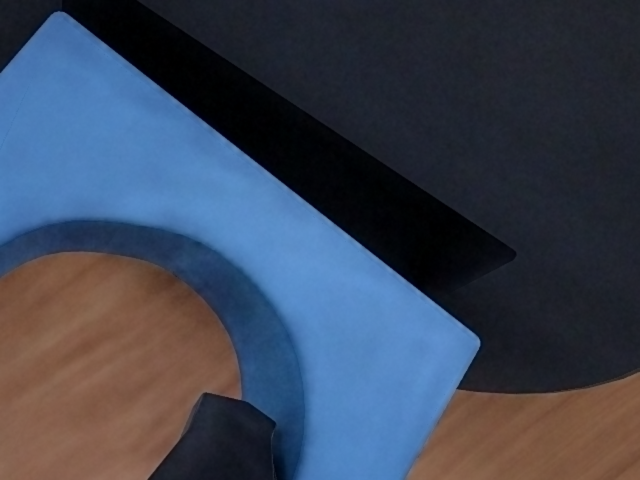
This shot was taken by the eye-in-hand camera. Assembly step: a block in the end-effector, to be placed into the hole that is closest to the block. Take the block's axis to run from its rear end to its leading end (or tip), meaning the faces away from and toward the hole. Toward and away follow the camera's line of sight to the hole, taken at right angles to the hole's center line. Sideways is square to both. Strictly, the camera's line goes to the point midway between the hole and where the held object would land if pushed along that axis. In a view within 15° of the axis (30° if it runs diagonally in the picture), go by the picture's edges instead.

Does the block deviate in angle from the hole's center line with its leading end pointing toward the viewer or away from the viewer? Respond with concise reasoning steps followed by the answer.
If it were straight, the block would be seen about 63° from end-on
It's seen about 72° from end-on
Its rear end leans 72 - 63 = 9° away from the viewer, so its leading end points toward the viewer
Answer: Toward

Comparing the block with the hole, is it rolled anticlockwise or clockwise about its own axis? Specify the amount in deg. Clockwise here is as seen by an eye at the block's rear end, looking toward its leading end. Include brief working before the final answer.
Across its leading end, its midline runs from [51, 50] to [430, 343]
Matched to the hole, that would run from [53, 63] to [442, 341]
So it's rolled about 7° clockwise
Answer: Clockwise, 7 deg

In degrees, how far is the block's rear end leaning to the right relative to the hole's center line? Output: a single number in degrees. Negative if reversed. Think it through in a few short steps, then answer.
Leading end at [251, 205]
30 mm back along its center line: [109, 397]
If it were straight, that would be at [122, 401]
The difference has a component of 12.5 px to the left
At about 8.66 px/mm, that's 12.5 / 8.66 = 1.4 mm
Its rear end leans asin(1.4 / 30) = 3° that way, so its leading end points to the right
Answer: -3

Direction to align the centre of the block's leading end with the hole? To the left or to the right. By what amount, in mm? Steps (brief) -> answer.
Leading end at [251, 205], hole at [263, 165]
Gap along the axis ≈ 6.1 mm
Pushed straight in, it lands at [273, 172]
Its miss has a component of 12.4 px to the right
Scale that way ≈ 7.36 px/mm
Offset = 12.4 / 7.36 = 1.7 mm
Answer: Left, 1.7 mm

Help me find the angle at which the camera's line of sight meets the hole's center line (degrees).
59 deg
